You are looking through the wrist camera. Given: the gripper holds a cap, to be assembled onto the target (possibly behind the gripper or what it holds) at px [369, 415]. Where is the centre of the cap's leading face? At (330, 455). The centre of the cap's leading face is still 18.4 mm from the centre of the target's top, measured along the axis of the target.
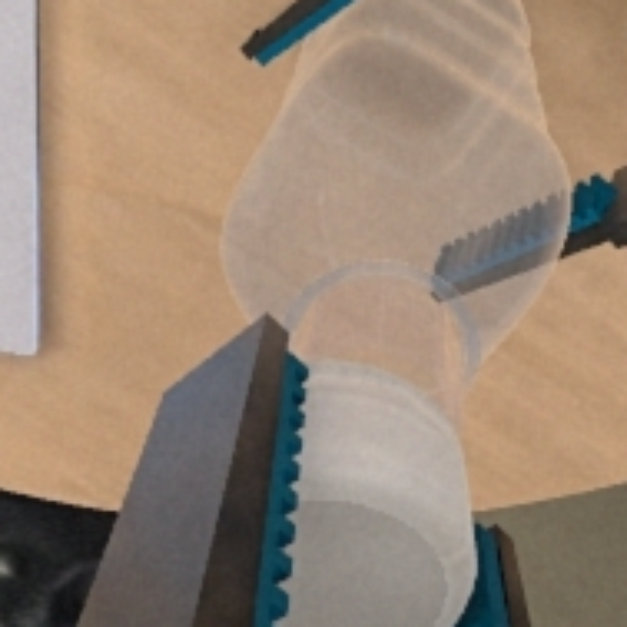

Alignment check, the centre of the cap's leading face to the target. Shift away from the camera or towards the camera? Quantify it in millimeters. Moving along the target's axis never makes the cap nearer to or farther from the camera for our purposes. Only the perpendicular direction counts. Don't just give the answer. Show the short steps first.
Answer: Leading end at (330, 455), target at (369, 415)
Gap along the axis ≈ 18.4 mm
Pushed straight on, it lands at (342, 372)
Its miss has a component of 39.2 px towards the camera
Scale that way ≈ 5.57 px/mm
Offset = 39.2 / 5.57 = 7.0 mm
So: away, 7.0 mm
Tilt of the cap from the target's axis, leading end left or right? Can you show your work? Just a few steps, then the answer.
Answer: Leading end at (330, 455)
20 mm back along its center line: (325, 576)
If it were straight, that would be at (312, 573)
The difference has a component of 13.0 px right
At about 9.19 px/mm, that's 13.0 / 9.19 = 1.4 mm
Its back end leans asin(1.4 / 20) = 4° that way, so its leading end points left
So: left
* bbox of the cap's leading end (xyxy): [206, 352, 456, 543]
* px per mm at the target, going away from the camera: 5.4
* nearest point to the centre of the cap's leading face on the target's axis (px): (360, 501)
